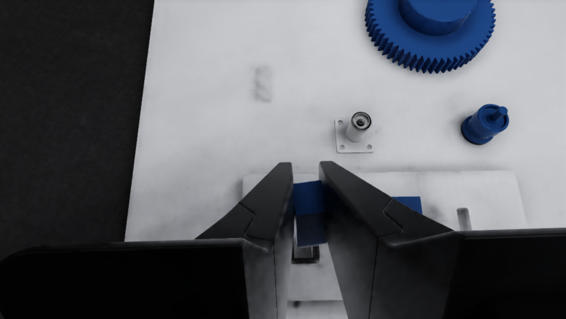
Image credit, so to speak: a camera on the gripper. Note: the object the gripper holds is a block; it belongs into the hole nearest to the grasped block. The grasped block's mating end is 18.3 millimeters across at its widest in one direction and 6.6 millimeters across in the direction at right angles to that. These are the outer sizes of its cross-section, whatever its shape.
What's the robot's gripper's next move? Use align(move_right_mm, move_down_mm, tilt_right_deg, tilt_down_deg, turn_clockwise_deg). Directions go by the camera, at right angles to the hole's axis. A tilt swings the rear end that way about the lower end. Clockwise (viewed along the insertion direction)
align(-0.1, 2.1, 1, 7, 7)
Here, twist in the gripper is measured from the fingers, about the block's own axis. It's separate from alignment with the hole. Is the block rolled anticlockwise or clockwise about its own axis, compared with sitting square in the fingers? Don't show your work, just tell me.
anticlockwise
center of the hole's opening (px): [302, 233]
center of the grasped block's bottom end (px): [305, 221]
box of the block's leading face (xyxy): [292, 196, 318, 248]
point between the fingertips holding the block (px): [303, 177]
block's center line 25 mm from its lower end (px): [308, 199]
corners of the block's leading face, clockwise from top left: [292, 198], [310, 196], [318, 245], [300, 248]
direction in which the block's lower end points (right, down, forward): [0.02, 0.43, 0.90]
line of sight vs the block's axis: 15°
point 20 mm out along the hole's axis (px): [305, 226]
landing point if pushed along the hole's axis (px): [303, 227]
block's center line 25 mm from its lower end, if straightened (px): [310, 209]
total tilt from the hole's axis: 7°
